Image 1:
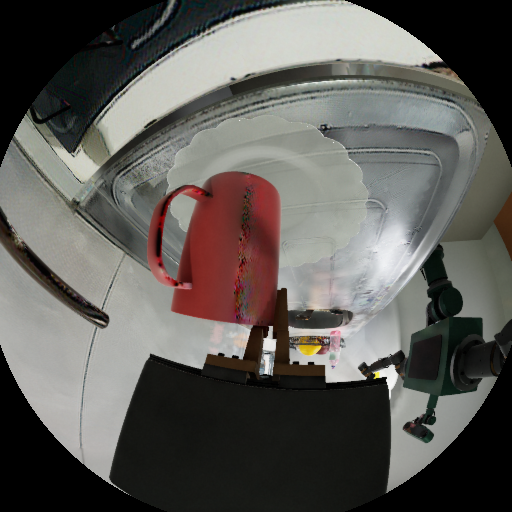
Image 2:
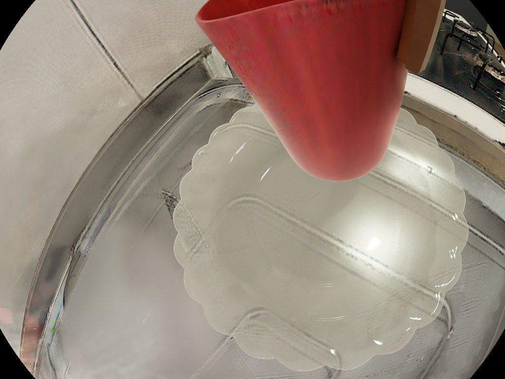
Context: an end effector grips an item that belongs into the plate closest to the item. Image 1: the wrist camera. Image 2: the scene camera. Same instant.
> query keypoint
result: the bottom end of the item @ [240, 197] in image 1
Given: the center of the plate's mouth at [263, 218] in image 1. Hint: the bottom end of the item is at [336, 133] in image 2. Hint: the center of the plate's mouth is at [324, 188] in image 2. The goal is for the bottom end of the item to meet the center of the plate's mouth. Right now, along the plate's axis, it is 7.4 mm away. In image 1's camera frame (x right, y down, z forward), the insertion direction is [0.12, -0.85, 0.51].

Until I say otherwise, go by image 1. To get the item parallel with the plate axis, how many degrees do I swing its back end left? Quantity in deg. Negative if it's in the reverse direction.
2

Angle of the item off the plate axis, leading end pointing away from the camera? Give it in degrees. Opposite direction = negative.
-11

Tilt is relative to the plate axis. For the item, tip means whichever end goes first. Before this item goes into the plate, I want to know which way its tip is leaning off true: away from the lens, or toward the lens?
Toward the lens

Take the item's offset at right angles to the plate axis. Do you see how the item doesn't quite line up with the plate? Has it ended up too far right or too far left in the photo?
It's ended up too far left.

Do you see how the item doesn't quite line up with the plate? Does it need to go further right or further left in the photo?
It needs to go further right.

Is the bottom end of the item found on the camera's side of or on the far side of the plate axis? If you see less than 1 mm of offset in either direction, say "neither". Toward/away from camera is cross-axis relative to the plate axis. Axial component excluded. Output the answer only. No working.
camera's side

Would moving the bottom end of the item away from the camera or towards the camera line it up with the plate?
away
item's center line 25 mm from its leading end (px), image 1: [236, 221]
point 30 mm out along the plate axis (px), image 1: [260, 241]
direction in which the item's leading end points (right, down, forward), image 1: [0.11, -0.94, 0.33]
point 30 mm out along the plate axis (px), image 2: [326, 160]
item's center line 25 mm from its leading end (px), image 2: [333, 110]
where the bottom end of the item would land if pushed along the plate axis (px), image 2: [335, 140]
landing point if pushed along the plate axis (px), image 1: [241, 192]

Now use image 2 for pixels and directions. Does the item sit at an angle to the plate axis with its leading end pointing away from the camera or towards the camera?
away

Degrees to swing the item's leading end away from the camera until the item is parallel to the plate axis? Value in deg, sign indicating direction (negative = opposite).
-9
